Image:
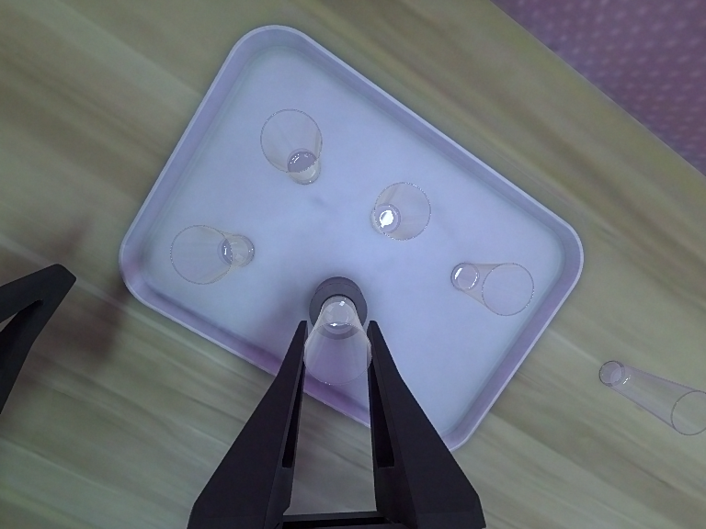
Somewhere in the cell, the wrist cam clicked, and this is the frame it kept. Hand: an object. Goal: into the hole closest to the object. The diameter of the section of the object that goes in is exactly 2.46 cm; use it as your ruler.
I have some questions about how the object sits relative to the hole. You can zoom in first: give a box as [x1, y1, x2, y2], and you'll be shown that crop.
[270, 280, 370, 380]
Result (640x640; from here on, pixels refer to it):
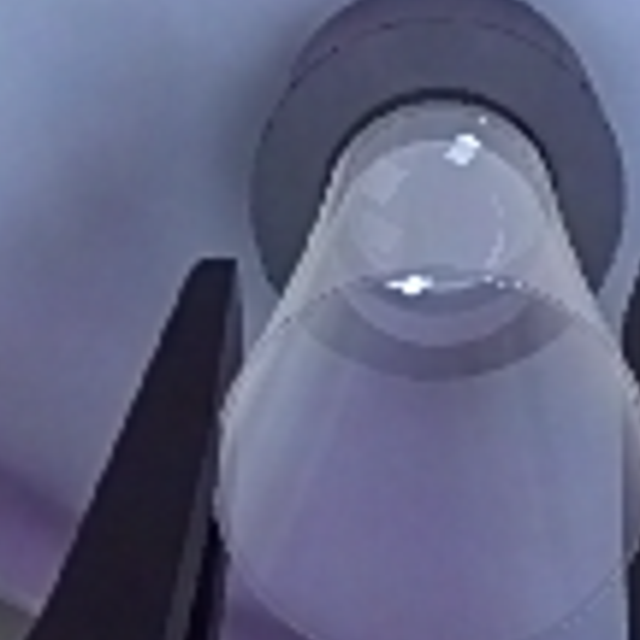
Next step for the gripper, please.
Swing the object's rear end 5° towards the camera, pivoting on its leading end. Then slide it straight in.
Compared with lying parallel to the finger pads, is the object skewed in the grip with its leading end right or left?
right
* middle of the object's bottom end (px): [441, 202]
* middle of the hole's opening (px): [439, 202]
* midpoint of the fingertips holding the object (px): [435, 290]
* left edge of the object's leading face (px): [329, 204]
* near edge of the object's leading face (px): [438, 96]
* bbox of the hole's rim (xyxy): [320, 87, 556, 315]
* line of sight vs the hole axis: 16°
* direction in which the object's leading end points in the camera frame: [-0.04, -0.19, 0.98]
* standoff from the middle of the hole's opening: 1.4 mm
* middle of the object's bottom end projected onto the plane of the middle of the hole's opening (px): [440, 198]
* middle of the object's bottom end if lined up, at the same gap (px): [439, 205]
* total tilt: 6°
